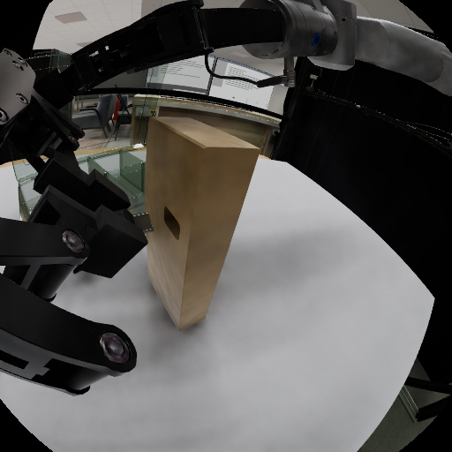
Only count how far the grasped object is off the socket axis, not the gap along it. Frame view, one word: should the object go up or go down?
down
